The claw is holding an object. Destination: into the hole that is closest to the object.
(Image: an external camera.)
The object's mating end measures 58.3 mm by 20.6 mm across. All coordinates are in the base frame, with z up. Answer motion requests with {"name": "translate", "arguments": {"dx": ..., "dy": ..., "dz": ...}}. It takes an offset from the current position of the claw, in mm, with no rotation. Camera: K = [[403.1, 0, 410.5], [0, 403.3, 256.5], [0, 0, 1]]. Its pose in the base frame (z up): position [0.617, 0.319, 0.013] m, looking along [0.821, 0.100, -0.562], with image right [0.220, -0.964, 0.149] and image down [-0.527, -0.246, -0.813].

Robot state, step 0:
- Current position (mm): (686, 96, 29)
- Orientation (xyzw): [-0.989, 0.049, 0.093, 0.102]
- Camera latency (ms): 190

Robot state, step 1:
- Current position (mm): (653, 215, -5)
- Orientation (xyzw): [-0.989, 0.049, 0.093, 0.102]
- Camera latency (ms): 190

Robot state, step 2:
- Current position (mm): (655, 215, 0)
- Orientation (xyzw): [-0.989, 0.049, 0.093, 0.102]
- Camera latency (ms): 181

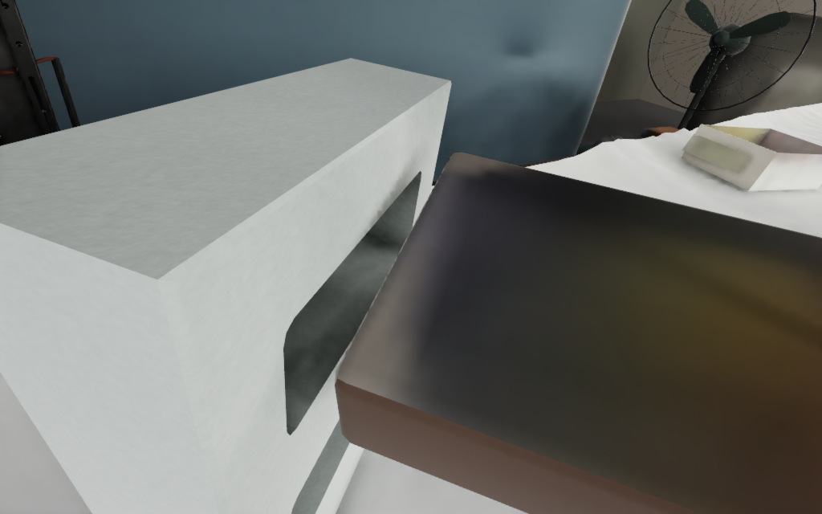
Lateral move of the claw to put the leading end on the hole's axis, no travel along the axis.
{"name": "translate", "arguments": {"dx": 4, "dy": 0, "dz": -6}}
